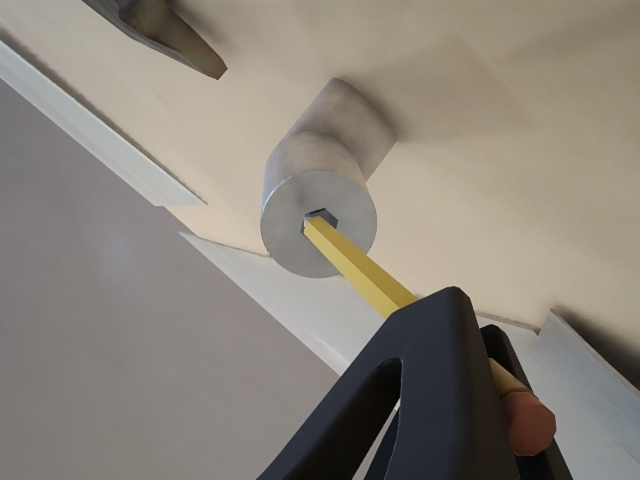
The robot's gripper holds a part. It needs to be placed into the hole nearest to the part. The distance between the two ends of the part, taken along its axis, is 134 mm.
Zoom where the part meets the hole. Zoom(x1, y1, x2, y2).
zoom(230, 140, 360, 270)
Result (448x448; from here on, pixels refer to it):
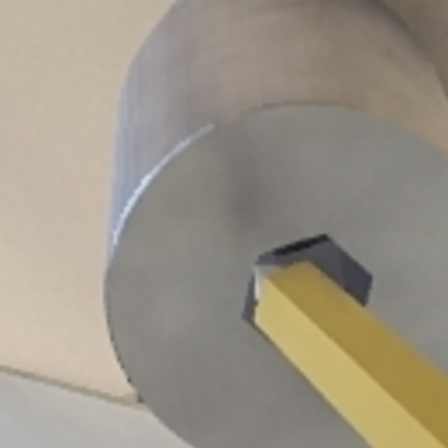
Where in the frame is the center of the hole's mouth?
x=307, y=297
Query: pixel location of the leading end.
x=258, y=268
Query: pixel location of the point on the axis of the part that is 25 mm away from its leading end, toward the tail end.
x=321, y=327
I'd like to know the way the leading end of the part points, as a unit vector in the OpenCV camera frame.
[-0.22, -0.22, 0.95]
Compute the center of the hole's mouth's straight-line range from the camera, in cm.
21.0 cm
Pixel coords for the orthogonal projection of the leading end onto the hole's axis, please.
x=309, y=308
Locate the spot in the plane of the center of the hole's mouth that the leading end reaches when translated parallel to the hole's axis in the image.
x=257, y=257
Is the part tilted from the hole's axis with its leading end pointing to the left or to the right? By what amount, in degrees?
11° left
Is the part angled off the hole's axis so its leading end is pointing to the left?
Yes
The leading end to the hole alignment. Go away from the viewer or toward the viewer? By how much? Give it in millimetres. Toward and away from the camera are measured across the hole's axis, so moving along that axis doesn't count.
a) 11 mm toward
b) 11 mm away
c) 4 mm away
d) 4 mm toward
c
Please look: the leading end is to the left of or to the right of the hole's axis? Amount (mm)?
4 mm left
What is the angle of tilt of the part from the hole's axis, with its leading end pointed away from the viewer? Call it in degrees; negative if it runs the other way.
8
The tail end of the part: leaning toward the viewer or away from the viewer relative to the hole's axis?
Toward
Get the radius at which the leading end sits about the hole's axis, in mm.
6
